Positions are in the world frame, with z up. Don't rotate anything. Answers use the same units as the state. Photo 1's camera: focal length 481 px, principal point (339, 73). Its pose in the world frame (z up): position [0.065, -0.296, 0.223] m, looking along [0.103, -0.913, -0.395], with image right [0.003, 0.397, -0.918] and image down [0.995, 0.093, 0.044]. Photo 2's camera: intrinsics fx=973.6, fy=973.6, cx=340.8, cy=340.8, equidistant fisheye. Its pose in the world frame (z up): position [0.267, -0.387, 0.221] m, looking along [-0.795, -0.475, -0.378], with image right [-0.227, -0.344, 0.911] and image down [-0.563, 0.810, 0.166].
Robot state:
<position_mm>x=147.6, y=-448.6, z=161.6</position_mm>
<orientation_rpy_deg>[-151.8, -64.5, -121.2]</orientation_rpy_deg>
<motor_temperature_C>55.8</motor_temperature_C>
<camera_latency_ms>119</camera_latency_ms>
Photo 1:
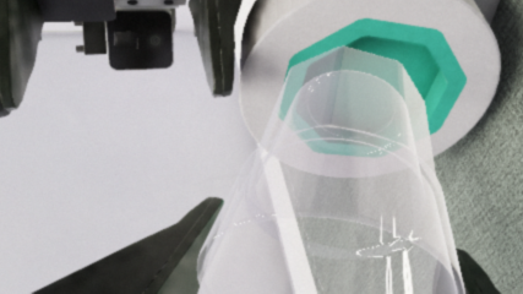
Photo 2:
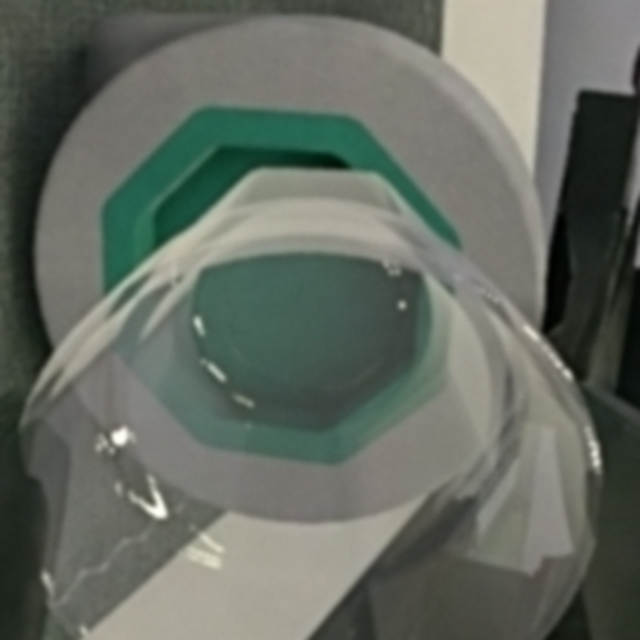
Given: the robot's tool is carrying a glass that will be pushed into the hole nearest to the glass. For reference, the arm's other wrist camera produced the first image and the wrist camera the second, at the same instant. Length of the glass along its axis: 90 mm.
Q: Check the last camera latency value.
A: 119 ms
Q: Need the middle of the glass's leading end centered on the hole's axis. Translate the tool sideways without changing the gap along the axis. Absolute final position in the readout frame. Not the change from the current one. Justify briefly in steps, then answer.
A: Now at x=147.6, y=-448.6, z=161.6
Move by x=1.3, y=2.0, z=-10.9
x: 147.6 + 1.3 = 148.9
y: -448.6 + 2.0 = -446.6
z: 161.6 - 10.9 = 150.7
So: x=148.9, y=-446.6, z=150.7
